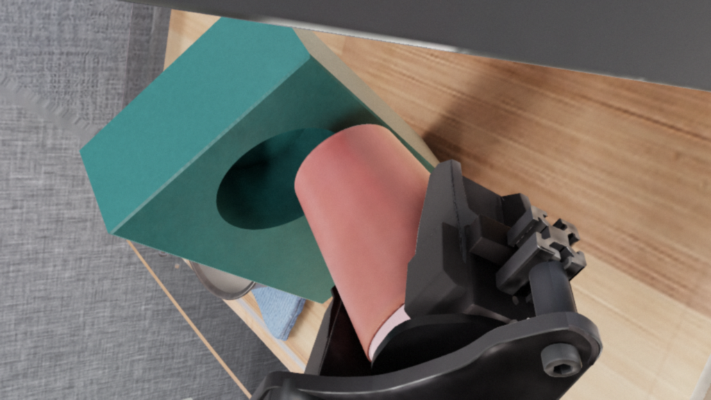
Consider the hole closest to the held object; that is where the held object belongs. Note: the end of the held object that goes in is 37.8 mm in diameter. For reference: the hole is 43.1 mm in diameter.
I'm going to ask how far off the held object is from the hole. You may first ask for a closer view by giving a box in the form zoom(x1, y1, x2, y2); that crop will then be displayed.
zoom(190, 30, 530, 370)
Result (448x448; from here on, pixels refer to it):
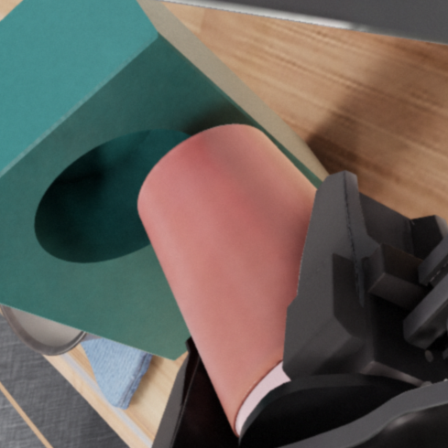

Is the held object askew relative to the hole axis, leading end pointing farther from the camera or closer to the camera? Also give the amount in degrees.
Farther, 1°

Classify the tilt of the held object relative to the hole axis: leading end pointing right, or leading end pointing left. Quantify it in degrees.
Left, 1°

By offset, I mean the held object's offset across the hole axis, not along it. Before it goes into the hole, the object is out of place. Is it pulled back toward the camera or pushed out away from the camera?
Pulled back

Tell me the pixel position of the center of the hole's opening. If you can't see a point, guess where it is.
[125, 200]

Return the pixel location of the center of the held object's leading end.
[205, 179]

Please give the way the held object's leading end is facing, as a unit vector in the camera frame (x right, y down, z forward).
[-0.46, -0.71, 0.53]

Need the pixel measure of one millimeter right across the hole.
4.4

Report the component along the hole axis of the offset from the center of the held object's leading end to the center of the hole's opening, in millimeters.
9.6 mm

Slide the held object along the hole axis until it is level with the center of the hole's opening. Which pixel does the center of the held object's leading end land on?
[185, 149]

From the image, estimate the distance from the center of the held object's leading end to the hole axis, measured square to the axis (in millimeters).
18.1 mm
